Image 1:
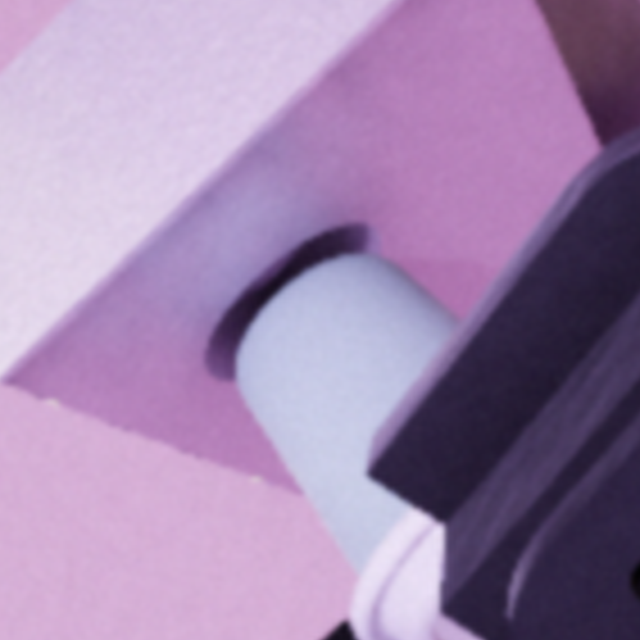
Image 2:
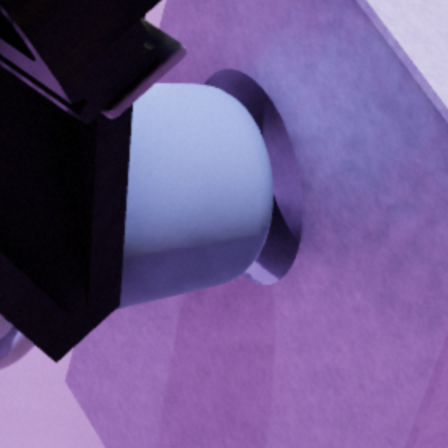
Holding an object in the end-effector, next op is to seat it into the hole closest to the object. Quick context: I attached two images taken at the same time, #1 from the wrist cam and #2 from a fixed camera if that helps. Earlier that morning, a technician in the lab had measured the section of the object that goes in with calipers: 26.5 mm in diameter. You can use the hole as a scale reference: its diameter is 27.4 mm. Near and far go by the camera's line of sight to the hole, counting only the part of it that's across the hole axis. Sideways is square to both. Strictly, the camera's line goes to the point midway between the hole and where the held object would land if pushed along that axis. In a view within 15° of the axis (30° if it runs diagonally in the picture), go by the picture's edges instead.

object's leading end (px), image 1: (313, 324)
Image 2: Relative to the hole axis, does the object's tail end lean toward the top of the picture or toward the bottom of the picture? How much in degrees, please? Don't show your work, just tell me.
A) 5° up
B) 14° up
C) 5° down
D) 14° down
A
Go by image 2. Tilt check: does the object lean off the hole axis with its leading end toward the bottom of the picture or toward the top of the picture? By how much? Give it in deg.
down, 5°
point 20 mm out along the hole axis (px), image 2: (104, 208)
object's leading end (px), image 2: (220, 183)
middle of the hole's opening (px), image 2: (245, 177)
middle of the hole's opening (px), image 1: (294, 304)
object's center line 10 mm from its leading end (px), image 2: (153, 190)
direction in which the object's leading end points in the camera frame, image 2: [0.80, -0.09, 0.59]
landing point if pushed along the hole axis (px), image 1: (295, 303)
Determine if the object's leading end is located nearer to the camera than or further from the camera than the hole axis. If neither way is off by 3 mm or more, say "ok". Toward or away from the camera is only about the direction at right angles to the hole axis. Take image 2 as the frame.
ok
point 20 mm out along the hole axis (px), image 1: (394, 421)
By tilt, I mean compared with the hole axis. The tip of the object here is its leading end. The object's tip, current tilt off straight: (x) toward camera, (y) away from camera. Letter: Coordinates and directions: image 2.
y
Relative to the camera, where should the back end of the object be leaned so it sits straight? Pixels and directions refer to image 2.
Away from the camera
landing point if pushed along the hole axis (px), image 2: (246, 177)
